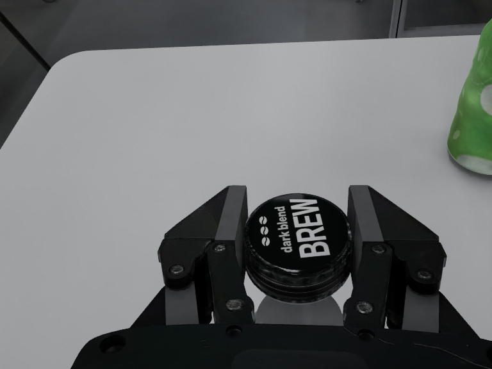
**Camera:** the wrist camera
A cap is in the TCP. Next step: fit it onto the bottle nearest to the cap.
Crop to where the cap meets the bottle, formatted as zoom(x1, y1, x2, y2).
zoom(220, 99, 490, 369)
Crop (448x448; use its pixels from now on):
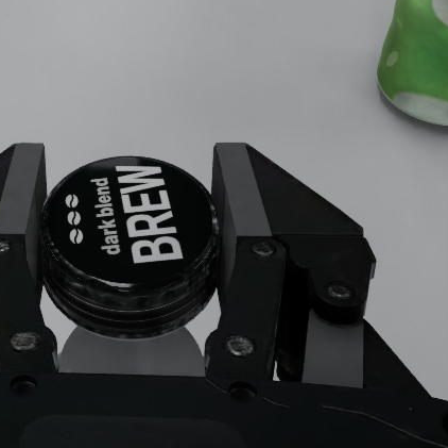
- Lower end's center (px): [129, 269]
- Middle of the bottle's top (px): [131, 368]
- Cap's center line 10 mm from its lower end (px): [128, 240]
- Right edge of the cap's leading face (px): [216, 268]
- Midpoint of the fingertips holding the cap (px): [128, 195]
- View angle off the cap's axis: 37 deg
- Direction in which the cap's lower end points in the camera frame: [0.08, 0.72, 0.69]
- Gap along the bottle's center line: 22.7 mm
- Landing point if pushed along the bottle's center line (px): [130, 321]
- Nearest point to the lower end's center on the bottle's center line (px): [129, 318]

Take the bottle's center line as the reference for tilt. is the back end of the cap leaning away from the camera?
yes

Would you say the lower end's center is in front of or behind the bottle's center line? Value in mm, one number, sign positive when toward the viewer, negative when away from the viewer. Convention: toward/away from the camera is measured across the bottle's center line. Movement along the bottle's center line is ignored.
-12.1
